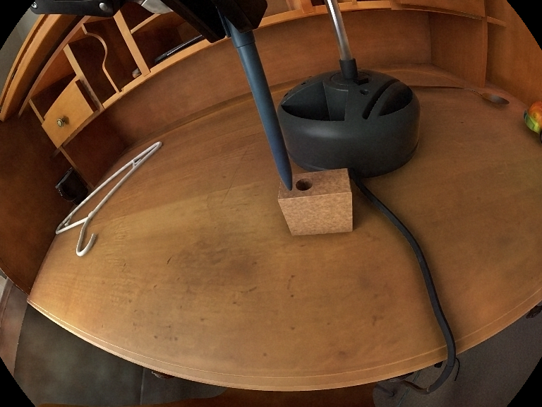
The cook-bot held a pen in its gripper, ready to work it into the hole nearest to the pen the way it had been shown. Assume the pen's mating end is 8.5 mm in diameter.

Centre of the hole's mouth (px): (304, 184)
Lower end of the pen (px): (290, 189)
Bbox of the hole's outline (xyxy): [295, 178, 313, 190]
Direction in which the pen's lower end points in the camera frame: [0.26, 0.67, 0.70]
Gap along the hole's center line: 3 mm
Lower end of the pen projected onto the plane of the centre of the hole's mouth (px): (291, 193)
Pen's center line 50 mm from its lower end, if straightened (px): (267, 123)

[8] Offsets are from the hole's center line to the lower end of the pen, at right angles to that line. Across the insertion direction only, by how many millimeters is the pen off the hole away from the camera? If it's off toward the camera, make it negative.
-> -5 mm

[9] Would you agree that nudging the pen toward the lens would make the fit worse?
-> Yes

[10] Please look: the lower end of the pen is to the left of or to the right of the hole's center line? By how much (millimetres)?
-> Left, 10 mm

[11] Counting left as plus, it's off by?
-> 10 mm

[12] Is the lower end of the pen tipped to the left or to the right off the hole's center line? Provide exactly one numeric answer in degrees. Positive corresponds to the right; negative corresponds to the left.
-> -1.9

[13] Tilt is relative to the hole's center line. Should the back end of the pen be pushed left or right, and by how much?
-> Left, 1.9°
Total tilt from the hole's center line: 2.0°
